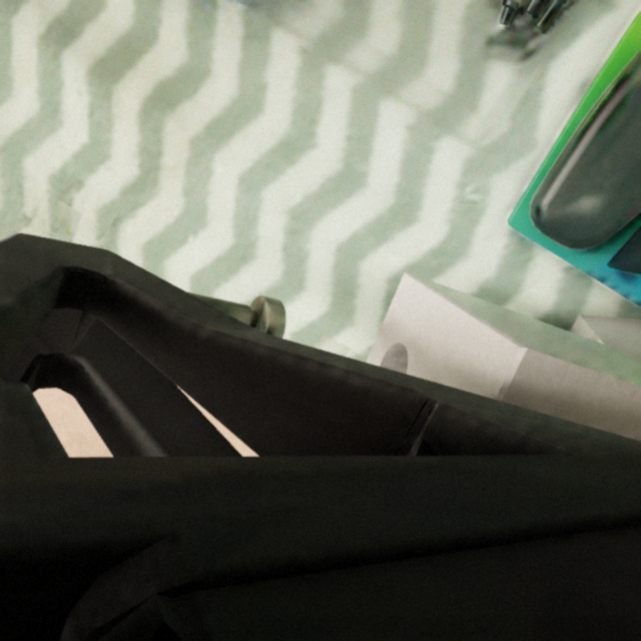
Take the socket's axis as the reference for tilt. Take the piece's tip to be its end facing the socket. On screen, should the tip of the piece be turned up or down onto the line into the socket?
down
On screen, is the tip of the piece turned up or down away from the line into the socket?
up
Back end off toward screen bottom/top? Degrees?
Toward screen bottom, 5°
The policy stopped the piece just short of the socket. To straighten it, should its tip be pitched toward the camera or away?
Its tip should be pitched toward the camera.
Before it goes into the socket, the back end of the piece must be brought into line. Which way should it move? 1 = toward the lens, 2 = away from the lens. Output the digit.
2
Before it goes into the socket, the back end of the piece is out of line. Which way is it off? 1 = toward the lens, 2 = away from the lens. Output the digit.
1
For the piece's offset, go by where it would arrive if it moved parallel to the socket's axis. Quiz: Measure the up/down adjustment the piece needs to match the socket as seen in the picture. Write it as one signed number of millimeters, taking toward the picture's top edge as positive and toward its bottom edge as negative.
-1.6 mm
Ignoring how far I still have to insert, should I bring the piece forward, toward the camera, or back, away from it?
I should bring it forward.
